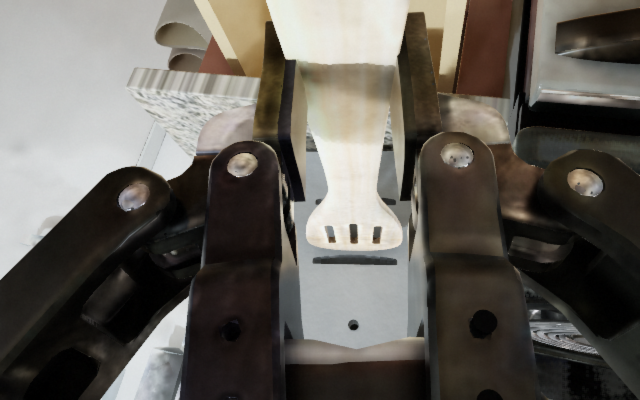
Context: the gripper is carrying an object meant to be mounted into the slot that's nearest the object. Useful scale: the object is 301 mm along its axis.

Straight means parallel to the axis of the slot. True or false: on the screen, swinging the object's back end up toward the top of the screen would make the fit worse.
False
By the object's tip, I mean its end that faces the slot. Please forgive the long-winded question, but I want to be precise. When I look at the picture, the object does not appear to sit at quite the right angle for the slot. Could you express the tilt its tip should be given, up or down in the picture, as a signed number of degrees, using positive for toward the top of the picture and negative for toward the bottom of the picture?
-5°
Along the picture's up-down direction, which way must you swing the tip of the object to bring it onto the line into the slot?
Downward
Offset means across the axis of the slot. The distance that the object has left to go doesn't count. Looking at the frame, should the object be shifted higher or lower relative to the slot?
Lower
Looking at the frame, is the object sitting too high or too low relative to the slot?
Too high
